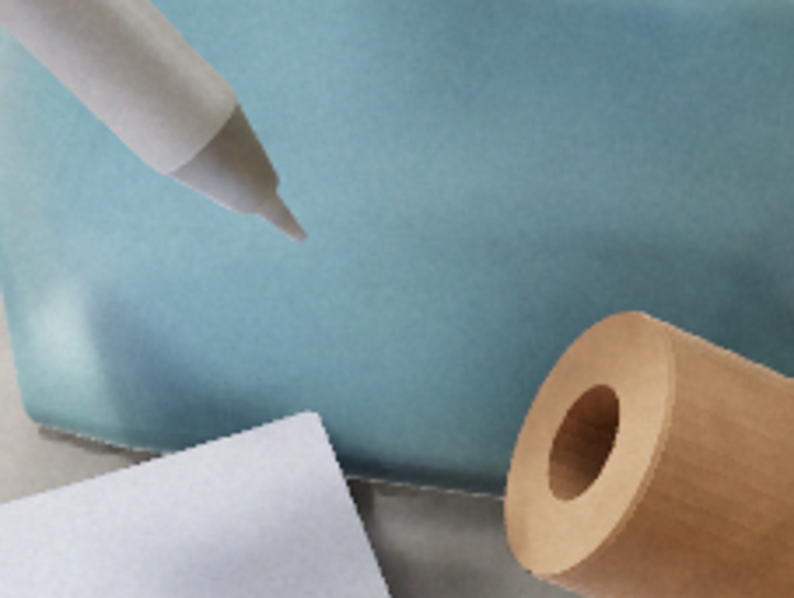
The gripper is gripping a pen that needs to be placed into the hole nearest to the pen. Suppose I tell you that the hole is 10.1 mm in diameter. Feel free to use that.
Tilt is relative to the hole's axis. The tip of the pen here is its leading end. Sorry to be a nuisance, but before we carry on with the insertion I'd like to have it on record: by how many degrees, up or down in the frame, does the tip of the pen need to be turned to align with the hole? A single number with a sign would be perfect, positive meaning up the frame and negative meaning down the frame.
+21°
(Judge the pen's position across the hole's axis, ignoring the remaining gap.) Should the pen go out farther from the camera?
Yes
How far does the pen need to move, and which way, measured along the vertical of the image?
6.1 mm toward the bottom
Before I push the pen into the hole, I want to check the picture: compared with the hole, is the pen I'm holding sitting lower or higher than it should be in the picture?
higher
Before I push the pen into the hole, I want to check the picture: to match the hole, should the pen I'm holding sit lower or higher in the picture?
lower
